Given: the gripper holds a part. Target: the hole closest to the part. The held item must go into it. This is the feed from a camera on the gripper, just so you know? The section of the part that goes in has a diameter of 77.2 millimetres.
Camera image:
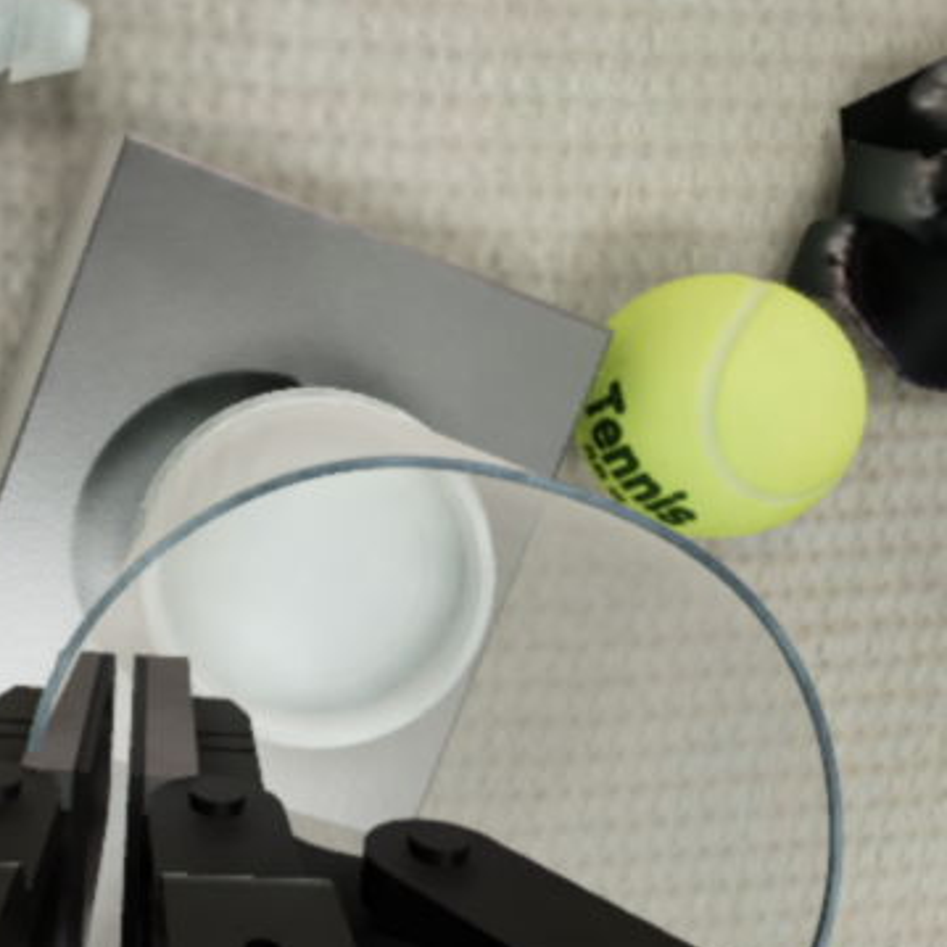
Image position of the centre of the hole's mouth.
(241, 543)
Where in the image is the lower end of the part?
(309, 565)
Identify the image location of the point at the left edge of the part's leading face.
(131, 564)
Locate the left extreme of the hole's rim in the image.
(69, 551)
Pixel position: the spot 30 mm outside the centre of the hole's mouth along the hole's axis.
(283, 577)
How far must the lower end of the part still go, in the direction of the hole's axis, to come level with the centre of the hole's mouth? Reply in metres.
0.0160 m
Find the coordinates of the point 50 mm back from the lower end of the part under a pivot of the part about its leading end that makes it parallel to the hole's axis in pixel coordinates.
(403, 634)
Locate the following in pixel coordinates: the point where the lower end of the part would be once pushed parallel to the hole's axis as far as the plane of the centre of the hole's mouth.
(285, 548)
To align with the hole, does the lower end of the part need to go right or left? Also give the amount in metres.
Left, 0.0105 m
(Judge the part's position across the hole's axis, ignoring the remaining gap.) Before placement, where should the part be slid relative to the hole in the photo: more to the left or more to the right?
It should be slid more to the left.
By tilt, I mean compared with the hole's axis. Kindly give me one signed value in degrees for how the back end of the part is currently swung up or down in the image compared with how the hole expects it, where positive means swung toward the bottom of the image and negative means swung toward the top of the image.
-3°
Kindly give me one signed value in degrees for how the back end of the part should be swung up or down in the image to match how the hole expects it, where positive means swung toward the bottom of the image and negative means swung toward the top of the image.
+3°
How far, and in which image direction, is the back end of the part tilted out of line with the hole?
14° to the left
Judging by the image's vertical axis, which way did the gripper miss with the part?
Down
